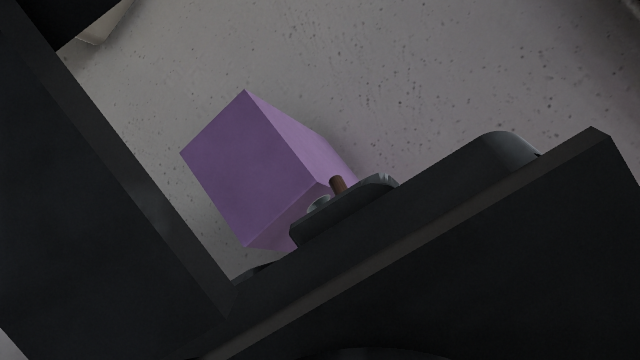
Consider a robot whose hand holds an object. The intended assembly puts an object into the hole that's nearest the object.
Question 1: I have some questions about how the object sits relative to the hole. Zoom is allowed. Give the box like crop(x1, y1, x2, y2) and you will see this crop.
crop(270, 80, 430, 240)
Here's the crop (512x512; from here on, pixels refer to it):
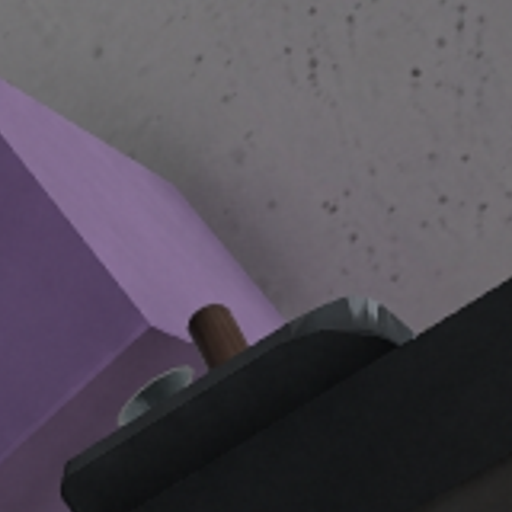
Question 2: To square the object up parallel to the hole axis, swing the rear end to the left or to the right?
Right
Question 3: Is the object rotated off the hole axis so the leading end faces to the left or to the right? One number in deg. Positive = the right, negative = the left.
10
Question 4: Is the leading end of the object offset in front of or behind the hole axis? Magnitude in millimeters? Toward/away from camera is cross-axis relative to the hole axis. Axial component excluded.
In front, 16.1 mm
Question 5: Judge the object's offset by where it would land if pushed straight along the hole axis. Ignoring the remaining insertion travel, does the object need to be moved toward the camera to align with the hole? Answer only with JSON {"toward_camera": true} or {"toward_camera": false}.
{"toward_camera": false}
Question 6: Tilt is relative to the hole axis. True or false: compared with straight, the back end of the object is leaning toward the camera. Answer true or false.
true
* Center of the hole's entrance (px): [155, 397]
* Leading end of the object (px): [205, 314]
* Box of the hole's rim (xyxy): [123, 370, 188, 423]
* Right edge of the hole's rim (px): [187, 372]
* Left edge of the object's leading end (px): [185, 325]
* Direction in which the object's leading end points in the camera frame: [-0.39, -0.78, 0.49]
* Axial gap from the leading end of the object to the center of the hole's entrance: 2.1 mm
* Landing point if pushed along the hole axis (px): [193, 299]
